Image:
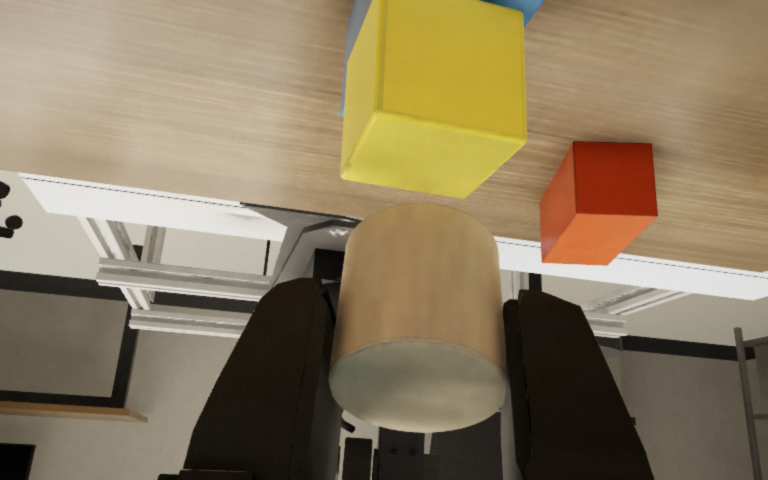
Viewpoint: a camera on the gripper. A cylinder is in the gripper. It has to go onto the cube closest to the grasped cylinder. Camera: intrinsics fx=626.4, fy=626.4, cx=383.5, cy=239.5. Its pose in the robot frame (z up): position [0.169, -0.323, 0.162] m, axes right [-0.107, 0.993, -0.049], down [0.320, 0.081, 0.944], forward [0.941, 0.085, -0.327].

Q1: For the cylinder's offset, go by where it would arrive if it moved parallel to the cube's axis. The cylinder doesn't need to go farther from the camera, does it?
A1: No, it doesn't.
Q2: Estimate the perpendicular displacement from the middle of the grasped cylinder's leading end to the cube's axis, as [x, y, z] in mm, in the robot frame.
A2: [-6.6, -0.6, 0.0]
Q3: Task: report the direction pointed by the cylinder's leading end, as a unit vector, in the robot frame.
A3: [0.40, 0.07, -0.91]
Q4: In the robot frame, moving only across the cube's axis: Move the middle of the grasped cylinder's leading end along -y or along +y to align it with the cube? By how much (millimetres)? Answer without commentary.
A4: -y, 0.6 mm
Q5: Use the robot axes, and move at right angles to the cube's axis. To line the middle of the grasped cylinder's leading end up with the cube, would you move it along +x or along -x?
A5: -x
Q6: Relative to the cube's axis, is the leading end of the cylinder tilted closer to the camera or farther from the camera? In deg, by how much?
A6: farther, 24°
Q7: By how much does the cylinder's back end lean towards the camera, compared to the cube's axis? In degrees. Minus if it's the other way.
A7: 24
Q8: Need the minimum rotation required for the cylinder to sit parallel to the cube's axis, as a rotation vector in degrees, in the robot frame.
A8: [-4, 24, 0]
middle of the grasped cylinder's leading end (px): (421, 256)
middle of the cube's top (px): (426, 162)
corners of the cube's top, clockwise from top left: (373, 112), (530, 142), (466, 200), (337, 180)
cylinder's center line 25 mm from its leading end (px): (417, 365)
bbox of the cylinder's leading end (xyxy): [345, 201, 498, 302]
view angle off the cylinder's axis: 48°
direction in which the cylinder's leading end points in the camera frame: [0.07, -0.73, 0.68]
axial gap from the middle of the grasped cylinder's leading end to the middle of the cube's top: 17.2 mm
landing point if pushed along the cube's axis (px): (423, 177)
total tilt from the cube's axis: 24°
